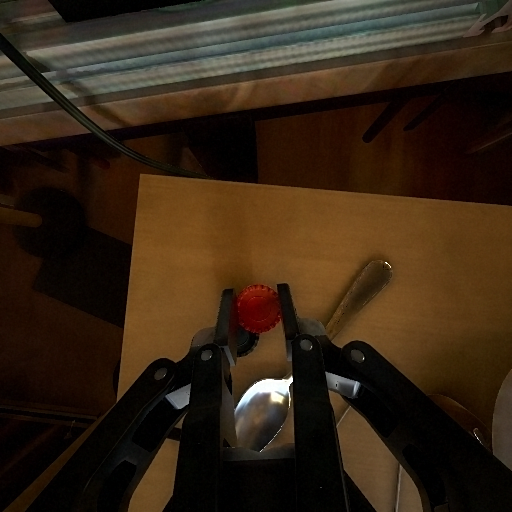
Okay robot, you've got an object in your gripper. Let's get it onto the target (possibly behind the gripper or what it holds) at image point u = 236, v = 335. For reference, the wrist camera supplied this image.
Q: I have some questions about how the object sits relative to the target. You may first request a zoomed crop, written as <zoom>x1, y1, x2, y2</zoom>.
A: <zoom>190, 220, 360, 390</zoom>
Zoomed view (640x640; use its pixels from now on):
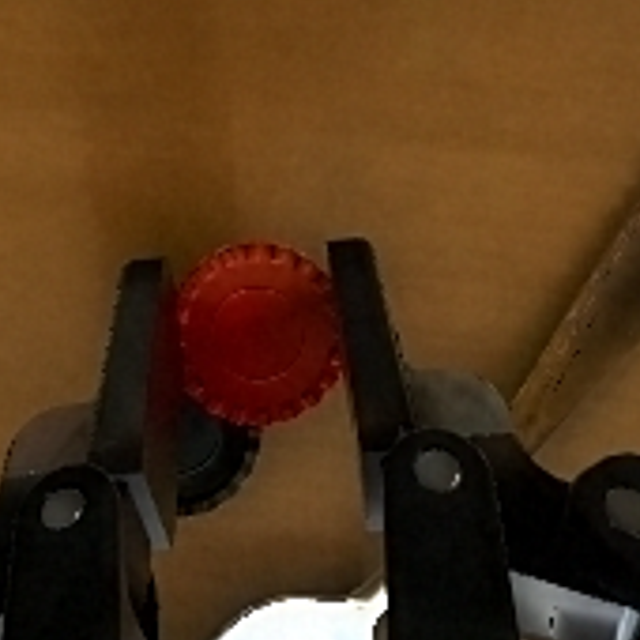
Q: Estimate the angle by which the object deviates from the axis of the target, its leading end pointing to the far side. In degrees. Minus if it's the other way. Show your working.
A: Leading end at (258, 327)
10 mm back along its center line: (256, 344)
If it were straight, that would be at (257, 343)
The difference has a component of 0.6 px to the far side
At about 5.98 px/mm, that's 0.6 / 5.98 = 0.1 mm
Its rear end leans asin(0.1 / 10) = 1° that way, so its leading end points to the near side
=> -1
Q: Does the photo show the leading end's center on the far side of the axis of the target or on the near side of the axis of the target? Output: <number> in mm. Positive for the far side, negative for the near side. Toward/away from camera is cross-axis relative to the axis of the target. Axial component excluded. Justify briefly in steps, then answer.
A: Leading end at (258, 327), target at (175, 433)
Gap along the axis ≈ 3.2 mm
Pushed straight on, it lands at (259, 323)
Its miss has a component of 126.6 px to the near side
Scale that way ≈ 5.37 px/mm
Offset = 126.6 / 5.37 = 23.6 mm
=> -23.6
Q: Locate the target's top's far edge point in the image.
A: (157, 518)
